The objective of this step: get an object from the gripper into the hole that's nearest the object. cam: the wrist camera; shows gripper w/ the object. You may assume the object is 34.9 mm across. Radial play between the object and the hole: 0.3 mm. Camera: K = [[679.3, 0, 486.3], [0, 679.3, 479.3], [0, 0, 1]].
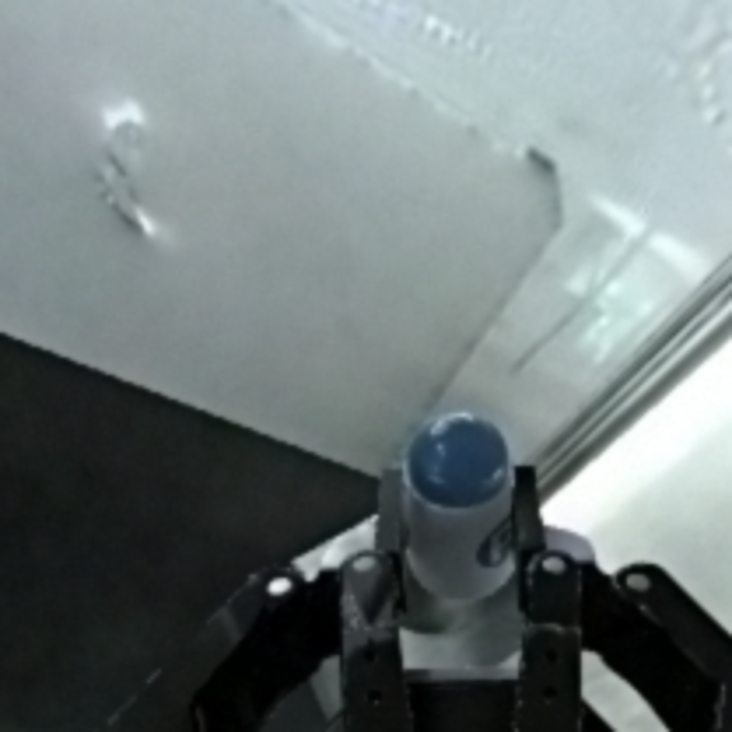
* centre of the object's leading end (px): (463, 555)
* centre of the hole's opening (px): (432, 585)
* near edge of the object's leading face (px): (466, 602)
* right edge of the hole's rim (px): (487, 582)
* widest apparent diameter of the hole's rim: 111 px
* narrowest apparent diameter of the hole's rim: 91 px
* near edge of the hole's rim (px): (434, 634)
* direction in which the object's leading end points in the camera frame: [0.00, 0.62, 0.79]
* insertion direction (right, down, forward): [-0.01, 0.69, 0.72]
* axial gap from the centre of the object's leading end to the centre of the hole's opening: 6.3 mm
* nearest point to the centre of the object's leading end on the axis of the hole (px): (432, 574)
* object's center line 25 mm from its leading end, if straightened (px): (462, 504)
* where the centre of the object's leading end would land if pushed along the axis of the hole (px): (463, 567)

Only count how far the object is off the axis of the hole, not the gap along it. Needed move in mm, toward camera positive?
6.7 mm

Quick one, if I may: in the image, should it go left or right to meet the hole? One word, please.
left

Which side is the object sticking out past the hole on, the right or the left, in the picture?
right

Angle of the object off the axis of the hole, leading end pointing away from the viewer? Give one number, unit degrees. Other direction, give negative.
+5.8

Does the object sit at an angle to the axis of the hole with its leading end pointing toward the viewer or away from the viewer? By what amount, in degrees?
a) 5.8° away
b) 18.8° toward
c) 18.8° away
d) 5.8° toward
a
